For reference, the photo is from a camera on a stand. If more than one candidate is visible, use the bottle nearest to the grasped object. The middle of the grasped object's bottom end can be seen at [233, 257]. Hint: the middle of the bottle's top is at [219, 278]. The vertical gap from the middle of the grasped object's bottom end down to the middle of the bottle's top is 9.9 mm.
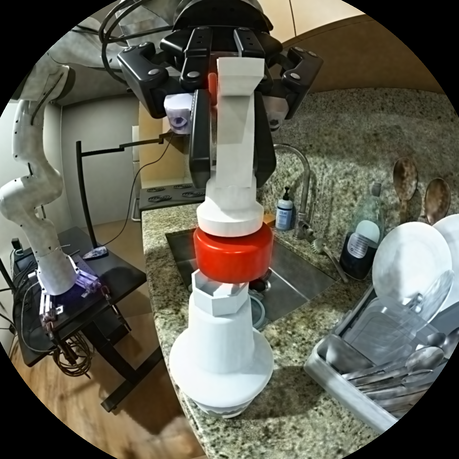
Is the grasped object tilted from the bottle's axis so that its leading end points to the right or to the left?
right

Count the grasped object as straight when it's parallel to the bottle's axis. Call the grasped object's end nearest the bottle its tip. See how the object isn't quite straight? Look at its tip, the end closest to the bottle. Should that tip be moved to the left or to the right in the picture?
Left

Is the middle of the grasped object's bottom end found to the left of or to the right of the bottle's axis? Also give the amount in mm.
6 mm right

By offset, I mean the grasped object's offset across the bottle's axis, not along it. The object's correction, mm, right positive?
-6 mm

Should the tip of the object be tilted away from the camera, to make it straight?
No

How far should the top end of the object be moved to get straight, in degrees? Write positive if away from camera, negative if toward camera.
+3°

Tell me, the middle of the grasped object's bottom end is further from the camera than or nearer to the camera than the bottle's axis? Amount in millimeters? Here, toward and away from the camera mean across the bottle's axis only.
3 mm further

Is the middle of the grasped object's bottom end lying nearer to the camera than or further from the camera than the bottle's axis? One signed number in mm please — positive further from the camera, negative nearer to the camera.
3
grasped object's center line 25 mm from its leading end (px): [233, 204]
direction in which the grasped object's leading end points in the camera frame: [0.01, 0.89, 0.46]
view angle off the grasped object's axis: 53 degrees
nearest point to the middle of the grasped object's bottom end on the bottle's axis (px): [219, 260]
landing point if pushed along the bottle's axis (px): [232, 275]
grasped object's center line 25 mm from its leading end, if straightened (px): [235, 203]
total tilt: 4 degrees
